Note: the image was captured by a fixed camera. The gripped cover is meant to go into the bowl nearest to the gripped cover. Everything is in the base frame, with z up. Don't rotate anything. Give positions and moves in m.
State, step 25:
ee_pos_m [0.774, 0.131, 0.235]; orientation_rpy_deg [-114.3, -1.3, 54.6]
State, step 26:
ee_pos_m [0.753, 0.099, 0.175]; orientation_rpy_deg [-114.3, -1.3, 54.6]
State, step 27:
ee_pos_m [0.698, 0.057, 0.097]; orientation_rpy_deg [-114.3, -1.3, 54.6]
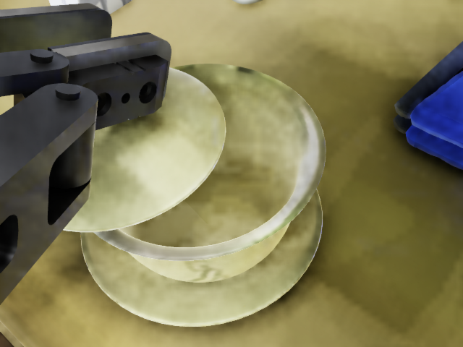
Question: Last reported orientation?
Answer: [-114.3, -1.3, 54.6]
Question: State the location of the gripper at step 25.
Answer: [0.774, 0.131, 0.235]
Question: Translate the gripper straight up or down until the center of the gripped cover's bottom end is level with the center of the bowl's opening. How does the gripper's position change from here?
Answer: [0.000, 0.000, -0.009]
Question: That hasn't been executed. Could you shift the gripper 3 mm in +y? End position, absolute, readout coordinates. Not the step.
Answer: [0.698, 0.060, 0.097]
